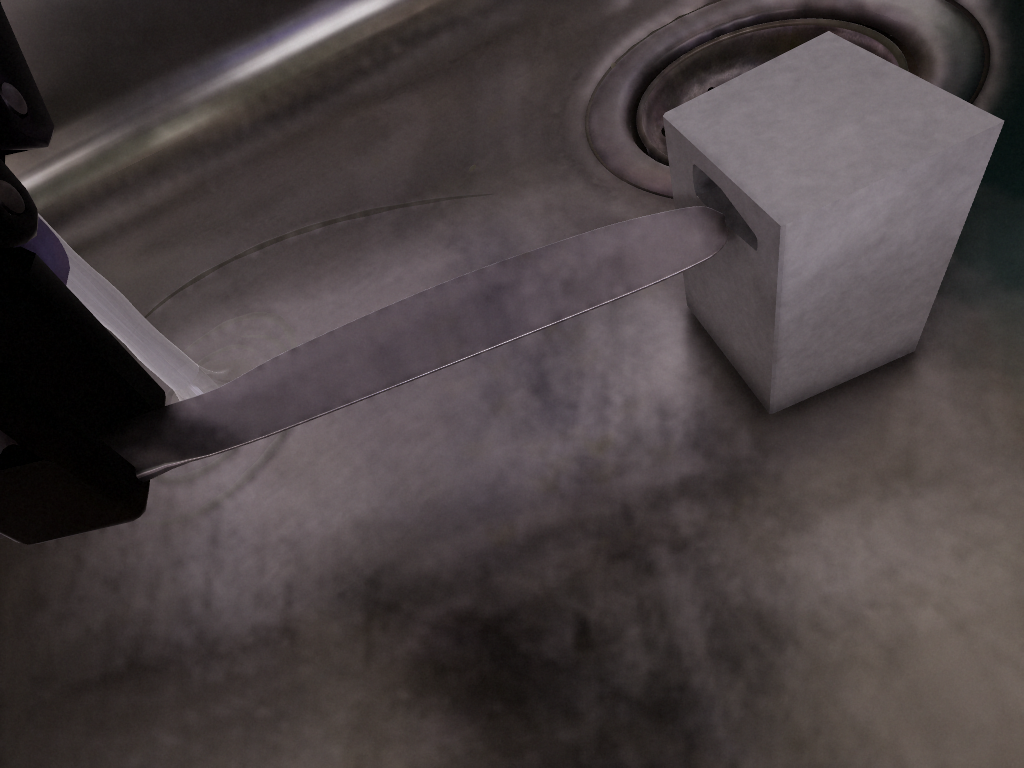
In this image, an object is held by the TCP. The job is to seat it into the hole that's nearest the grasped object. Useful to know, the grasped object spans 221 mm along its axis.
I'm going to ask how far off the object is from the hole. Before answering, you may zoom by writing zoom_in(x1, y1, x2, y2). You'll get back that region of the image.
zoom_in(430, 80, 850, 500)
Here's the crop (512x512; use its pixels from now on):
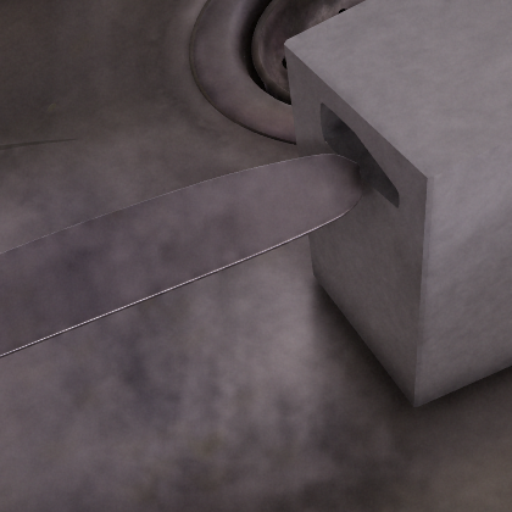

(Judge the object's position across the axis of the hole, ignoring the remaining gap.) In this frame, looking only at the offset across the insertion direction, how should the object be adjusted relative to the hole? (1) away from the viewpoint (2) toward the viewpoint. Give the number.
1

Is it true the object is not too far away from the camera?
Yes

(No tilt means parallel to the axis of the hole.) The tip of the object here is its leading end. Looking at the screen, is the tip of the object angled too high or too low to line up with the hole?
Too low

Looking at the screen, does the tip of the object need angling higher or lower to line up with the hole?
Higher
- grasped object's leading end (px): (361, 169)
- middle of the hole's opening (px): (357, 155)
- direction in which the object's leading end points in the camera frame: [0.93, -0.35, -0.10]
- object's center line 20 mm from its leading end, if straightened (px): (221, 236)
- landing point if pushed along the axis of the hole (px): (364, 167)
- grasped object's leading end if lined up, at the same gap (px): (354, 157)
